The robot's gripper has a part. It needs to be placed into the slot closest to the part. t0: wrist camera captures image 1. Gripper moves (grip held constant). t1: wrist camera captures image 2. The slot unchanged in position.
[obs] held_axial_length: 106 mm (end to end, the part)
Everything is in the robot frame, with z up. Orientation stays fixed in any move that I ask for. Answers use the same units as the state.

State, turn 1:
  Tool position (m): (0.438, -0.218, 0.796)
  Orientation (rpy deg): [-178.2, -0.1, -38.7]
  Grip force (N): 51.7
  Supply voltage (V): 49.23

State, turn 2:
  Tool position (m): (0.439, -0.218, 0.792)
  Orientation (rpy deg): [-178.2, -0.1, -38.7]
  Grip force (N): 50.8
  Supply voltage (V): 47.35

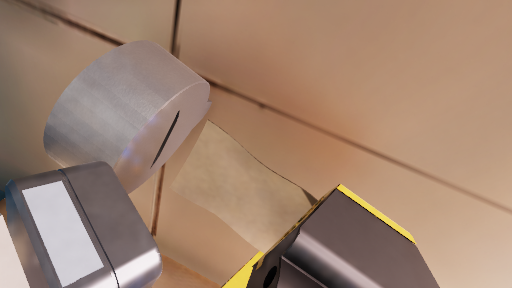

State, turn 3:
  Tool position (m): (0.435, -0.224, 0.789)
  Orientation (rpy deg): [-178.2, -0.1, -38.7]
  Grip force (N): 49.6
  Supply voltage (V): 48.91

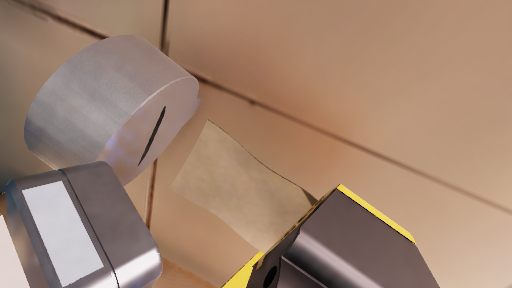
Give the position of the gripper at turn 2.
(0.439, -0.218, 0.792)
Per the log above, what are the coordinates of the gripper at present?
(0.435, -0.224, 0.789)
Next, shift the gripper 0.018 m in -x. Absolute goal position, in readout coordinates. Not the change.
(0.417, -0.224, 0.789)
